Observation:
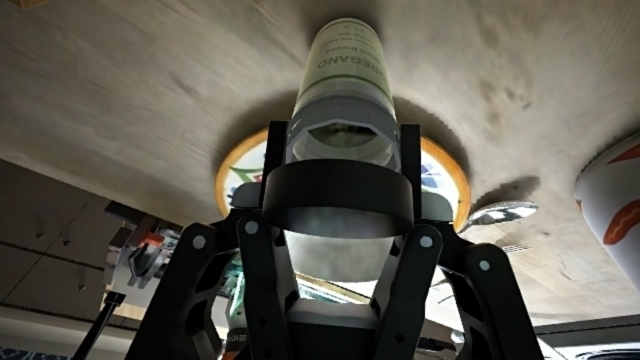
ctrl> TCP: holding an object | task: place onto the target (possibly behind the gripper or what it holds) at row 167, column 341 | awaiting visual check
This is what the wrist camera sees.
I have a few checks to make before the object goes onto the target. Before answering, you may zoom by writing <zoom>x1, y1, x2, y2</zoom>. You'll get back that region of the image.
<zoom>220, 80, 420, 280</zoom>
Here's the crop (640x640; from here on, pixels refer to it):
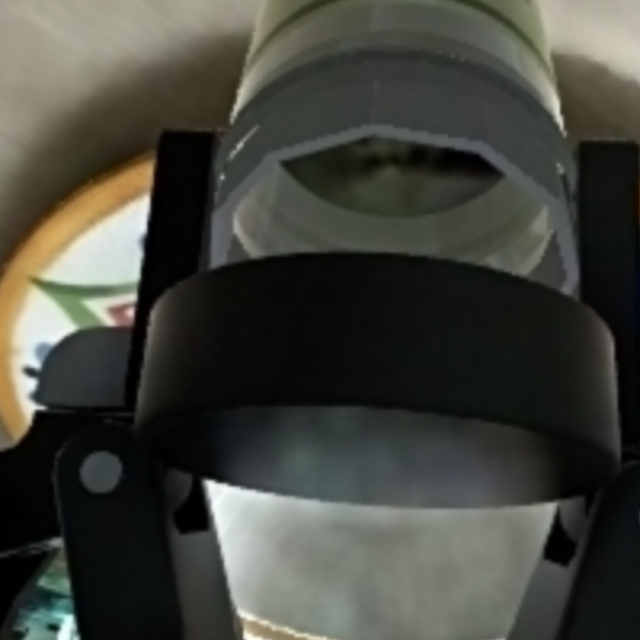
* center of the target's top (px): x=387, y=280
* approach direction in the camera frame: [0.10, -0.74, 0.66]
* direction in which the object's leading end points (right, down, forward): [0.09, -0.92, 0.37]
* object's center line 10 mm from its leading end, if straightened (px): x=371, y=422
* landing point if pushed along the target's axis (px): x=381, y=283
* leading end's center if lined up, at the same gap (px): x=383, y=346
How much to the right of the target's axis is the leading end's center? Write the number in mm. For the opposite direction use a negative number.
-0.7
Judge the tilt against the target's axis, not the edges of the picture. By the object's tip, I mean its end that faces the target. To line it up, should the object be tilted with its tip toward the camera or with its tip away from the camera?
Tilt it 20° with its tip away from the camera.
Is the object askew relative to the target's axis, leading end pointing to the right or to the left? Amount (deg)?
0 degrees
